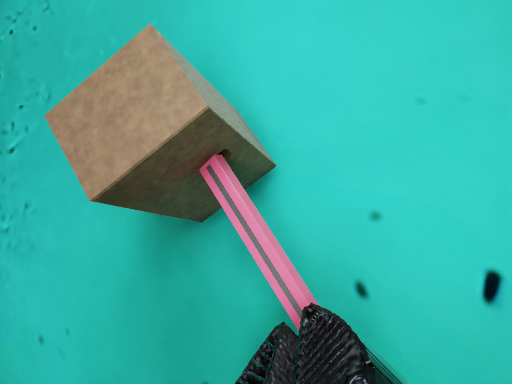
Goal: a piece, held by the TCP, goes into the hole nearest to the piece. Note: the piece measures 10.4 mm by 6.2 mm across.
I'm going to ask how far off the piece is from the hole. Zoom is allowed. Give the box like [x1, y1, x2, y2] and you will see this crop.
[150, 100, 260, 210]
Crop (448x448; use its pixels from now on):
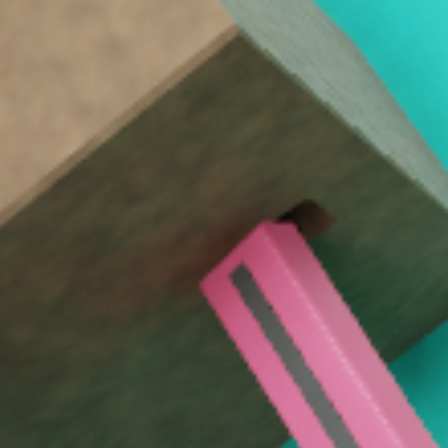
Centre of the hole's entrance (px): (270, 249)
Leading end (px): (244, 254)
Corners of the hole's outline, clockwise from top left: (198, 280), (305, 196), (339, 219), (237, 299)
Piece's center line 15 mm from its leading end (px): (317, 369)
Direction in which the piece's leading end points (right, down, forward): [-0.53, -0.80, 0.28]
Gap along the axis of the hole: 0.9 mm
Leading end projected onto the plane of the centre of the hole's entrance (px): (240, 247)
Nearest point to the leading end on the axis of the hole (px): (274, 255)
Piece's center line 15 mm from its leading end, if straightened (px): (319, 367)

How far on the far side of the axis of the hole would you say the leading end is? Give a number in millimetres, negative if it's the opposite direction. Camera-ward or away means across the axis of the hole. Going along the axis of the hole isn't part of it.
-4.7

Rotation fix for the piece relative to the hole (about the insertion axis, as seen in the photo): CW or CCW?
CW

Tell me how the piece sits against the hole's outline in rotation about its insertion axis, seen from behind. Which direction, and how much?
Counterclockwise, 17 degrees

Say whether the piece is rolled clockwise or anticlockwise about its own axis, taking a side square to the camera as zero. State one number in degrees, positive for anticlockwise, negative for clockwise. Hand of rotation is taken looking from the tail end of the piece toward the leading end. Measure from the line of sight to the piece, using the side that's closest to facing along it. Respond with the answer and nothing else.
30
